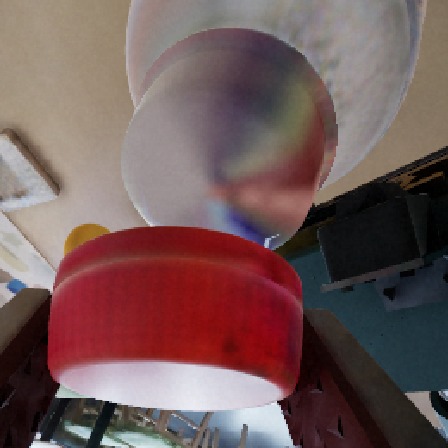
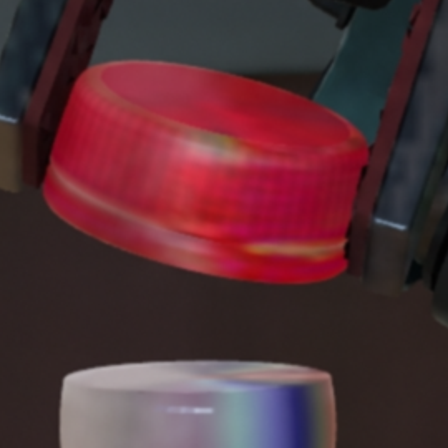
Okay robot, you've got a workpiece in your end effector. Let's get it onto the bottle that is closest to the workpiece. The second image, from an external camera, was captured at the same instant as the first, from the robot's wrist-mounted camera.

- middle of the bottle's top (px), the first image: [210, 191]
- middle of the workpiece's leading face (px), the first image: [177, 295]
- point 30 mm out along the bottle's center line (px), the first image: [155, 325]
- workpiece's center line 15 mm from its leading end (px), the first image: [171, 378]
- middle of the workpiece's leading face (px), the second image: [194, 228]
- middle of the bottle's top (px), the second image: [197, 377]
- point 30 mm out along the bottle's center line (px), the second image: [194, 152]
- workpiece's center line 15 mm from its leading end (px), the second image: [221, 119]
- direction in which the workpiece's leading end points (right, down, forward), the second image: [-0.22, 0.93, 0.29]
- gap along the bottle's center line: 20 mm
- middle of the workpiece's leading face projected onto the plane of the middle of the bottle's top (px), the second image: [196, 382]
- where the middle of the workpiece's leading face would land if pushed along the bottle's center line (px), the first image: [210, 212]

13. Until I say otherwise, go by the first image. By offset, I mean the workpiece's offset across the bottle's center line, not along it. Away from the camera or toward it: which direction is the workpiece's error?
Away from the camera.

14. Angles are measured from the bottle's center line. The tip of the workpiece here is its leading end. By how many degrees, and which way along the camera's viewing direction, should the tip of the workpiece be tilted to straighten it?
6° away from the camera

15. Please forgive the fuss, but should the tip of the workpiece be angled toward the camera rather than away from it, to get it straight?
No

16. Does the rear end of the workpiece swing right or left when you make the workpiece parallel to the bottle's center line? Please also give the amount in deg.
left, 17°
